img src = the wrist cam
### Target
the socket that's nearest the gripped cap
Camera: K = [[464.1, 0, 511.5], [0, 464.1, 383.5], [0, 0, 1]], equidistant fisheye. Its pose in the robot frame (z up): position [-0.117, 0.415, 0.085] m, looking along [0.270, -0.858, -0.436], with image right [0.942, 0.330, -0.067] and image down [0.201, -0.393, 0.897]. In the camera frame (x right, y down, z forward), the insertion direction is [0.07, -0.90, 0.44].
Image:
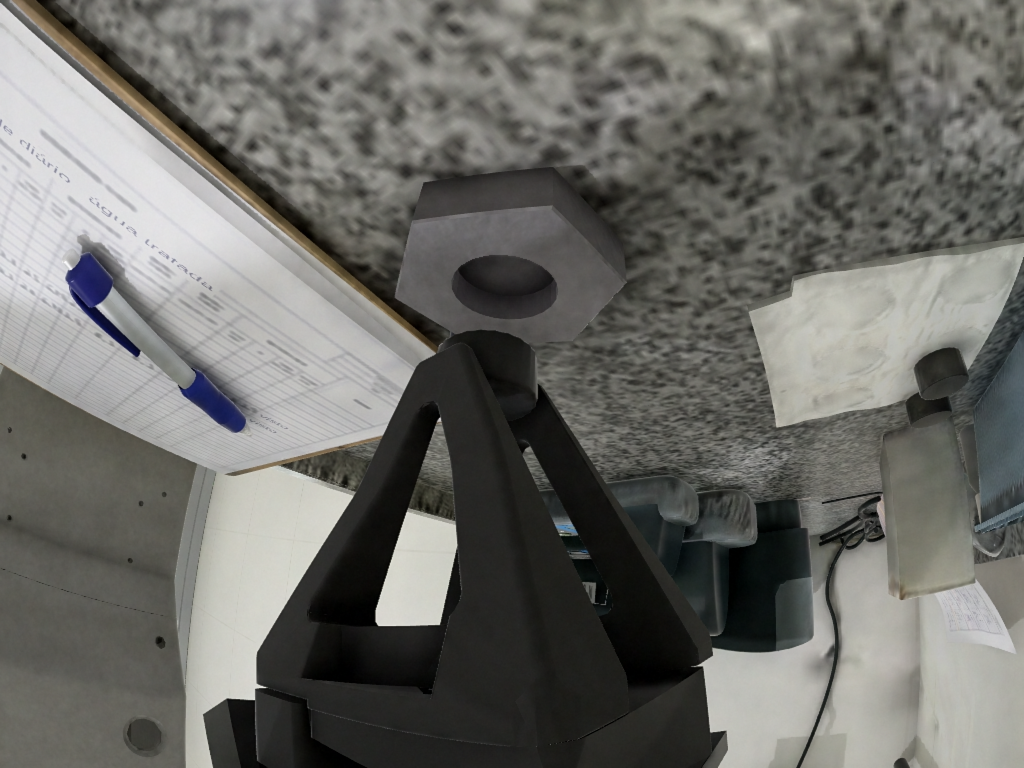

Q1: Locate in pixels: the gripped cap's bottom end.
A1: (486, 356)
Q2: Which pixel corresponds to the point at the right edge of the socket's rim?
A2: (557, 295)
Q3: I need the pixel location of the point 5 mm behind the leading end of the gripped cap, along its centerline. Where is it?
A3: (485, 373)
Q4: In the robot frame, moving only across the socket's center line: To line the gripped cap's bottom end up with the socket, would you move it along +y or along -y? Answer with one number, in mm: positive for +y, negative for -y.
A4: +8
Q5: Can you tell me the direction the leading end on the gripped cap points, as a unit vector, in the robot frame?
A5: [-0.03, -0.07, -1.00]
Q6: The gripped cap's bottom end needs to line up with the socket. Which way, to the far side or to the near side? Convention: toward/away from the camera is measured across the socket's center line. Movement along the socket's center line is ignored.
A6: near side
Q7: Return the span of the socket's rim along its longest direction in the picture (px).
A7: 107
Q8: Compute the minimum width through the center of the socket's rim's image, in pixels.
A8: 64
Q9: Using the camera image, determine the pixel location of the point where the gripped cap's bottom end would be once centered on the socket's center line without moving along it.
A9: (499, 341)
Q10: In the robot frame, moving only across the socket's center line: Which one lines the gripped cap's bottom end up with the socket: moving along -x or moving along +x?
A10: +x
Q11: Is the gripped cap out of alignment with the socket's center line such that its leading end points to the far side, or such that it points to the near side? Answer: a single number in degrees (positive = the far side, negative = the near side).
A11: +3
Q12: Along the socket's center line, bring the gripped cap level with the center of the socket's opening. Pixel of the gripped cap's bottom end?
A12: (492, 306)
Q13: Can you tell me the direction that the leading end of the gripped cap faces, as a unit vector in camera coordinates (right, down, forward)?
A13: [0.02, -0.87, 0.48]
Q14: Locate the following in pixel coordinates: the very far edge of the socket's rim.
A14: (500, 319)
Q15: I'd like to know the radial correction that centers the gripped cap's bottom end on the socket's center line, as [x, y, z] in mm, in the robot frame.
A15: [0.7, 8.4, 0.0]
